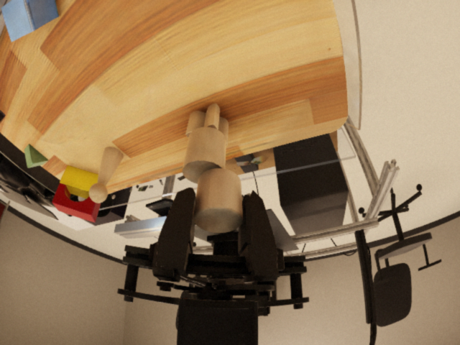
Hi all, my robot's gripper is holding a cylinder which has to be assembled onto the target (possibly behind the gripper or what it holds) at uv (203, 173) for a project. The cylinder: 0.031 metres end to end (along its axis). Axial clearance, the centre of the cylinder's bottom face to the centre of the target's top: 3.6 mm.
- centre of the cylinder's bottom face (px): (219, 183)
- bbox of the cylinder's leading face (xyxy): [198, 167, 241, 196]
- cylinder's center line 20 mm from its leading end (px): (218, 207)
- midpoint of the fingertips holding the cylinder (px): (219, 197)
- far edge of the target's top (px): (203, 185)
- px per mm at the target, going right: 1.5
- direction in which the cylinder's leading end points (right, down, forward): [0.00, -0.70, 0.72]
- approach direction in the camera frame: [0.02, -0.82, 0.58]
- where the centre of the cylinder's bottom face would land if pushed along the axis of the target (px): (219, 178)
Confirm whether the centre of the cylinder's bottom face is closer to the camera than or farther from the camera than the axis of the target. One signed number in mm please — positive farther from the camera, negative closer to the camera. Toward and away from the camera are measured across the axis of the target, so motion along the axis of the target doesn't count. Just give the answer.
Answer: 4.1
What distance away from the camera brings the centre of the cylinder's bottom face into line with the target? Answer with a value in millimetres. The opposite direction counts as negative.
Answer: -4.1
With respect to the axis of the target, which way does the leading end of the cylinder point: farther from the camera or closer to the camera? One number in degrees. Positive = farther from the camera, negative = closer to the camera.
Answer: 10.8
